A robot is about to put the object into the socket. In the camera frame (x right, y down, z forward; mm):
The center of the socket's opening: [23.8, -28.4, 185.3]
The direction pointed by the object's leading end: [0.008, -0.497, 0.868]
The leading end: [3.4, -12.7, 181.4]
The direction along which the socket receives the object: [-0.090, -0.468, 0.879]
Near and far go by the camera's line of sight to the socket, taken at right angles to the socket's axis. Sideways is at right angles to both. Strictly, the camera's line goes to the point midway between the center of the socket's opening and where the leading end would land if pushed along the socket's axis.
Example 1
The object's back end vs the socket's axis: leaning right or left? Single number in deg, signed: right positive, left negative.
-5.9
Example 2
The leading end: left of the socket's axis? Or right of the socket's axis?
Left
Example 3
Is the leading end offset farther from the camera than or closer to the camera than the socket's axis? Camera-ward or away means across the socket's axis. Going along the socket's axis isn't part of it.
Farther
